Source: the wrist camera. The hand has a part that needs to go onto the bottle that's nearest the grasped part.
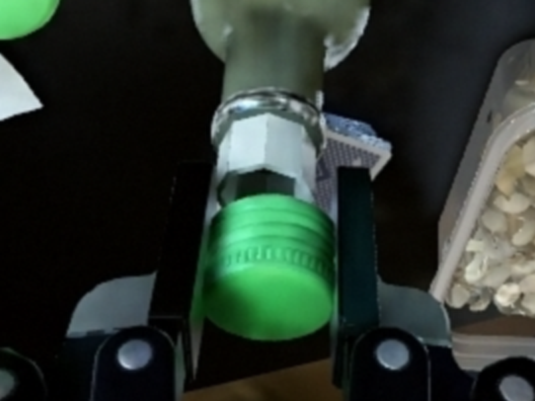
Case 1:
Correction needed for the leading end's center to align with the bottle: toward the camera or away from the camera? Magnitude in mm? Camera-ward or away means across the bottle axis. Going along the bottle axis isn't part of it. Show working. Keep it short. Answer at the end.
Leading end at (273, 231), bottle at (263, 197)
Gap along the axis ≈ 8.4 mm
Pushed straight on, it lands at (275, 198)
Its miss has a component of 0.3 px away from the camera
Scale that way ≈ 3.15 px/mm
Offset = 0.3 / 3.15 = 0.1 mm
Final answer: toward, 0.1 mm
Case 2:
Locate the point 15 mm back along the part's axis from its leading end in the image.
(269, 297)
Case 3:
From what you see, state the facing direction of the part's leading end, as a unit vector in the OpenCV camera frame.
[-0.01, -0.69, 0.72]
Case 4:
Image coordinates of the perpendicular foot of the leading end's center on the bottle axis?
(260, 230)
